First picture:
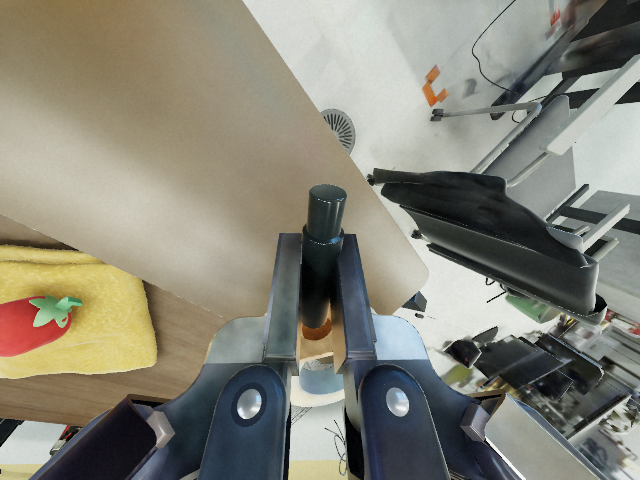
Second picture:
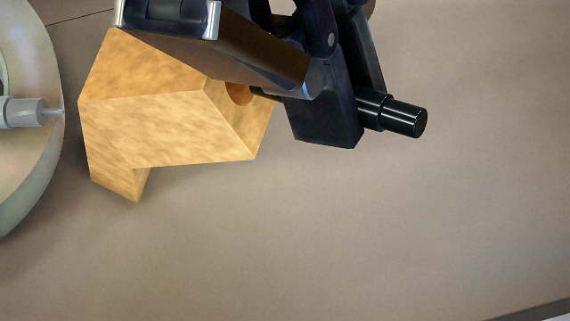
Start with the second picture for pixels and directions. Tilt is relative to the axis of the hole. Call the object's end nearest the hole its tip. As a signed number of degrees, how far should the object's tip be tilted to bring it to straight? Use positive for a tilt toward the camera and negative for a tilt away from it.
-6.3°

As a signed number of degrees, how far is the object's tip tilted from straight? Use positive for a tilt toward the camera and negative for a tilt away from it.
+6.3°

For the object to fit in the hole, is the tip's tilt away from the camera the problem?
No

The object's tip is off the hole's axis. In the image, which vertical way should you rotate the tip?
Down
